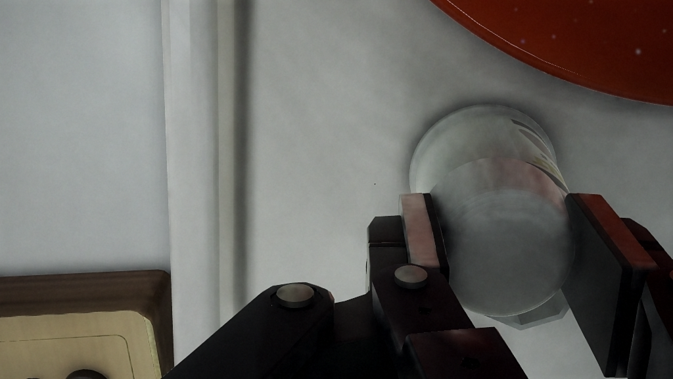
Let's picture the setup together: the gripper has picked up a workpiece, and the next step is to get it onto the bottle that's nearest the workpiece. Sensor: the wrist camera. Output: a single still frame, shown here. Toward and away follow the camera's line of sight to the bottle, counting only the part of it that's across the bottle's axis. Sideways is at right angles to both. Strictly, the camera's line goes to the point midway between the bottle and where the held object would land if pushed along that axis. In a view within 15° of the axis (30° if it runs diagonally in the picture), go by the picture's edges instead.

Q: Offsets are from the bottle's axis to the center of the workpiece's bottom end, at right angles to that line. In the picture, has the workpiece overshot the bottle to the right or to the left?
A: It has overshot to the left.
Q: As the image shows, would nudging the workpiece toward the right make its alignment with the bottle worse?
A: No
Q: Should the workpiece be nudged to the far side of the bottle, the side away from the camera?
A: Yes
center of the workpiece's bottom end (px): (492, 227)
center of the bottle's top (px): (528, 281)
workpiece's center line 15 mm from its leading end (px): (505, 259)
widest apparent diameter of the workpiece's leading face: 151 px
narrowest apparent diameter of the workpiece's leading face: 132 px
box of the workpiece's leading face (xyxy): [418, 157, 567, 291]
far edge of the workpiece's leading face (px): (517, 286)
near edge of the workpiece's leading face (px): (465, 163)
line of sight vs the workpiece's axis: 27.3 degrees
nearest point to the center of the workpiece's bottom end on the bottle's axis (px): (532, 291)
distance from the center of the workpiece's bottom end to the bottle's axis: 19.0 mm
